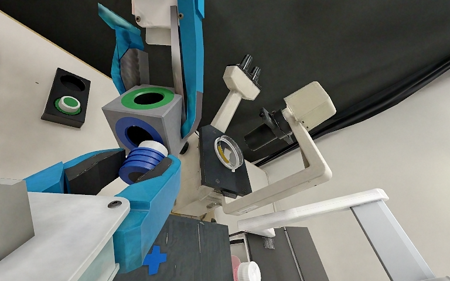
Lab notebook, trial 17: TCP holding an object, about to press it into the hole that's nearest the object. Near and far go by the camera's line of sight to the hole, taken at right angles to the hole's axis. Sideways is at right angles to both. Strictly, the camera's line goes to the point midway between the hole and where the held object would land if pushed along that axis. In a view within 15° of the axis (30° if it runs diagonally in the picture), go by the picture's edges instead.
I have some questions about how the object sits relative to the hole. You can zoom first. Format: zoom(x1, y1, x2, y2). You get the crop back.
zoom(90, 90, 200, 200)
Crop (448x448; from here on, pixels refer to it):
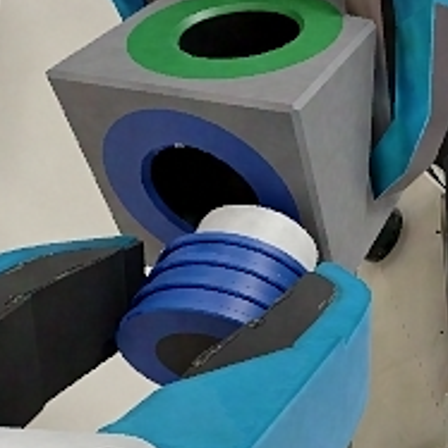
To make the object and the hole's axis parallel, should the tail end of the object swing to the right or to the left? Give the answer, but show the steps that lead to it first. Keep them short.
Leading end at (260, 242)
30 mm back along its center line: (221, 330)
If it were straight, that would be at (199, 321)
The difference has a component of 22.5 px to the right
At about 4.15 px/mm, that's 22.5 / 4.15 = 5.4 mm
Its tail end leans asin(5.4 / 30) = 10° that way, so its leading end points to the left
Answer: Left
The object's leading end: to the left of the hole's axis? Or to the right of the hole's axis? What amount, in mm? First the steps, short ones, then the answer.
Leading end at (260, 242), hole at (202, 197)
Gap along the axis ≈ 4.1 mm
Pushed straight in, it lands at (267, 233)
Its miss has a component of 73.0 px to the right
Scale that way ≈ 3.74 px/mm
Offset = 73.0 / 3.74 = 19.5 mm
Answer: 19.5 mm right
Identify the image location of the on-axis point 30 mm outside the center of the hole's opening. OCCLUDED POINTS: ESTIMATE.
(133, 271)
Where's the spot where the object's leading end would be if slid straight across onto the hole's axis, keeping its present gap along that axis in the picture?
(193, 206)
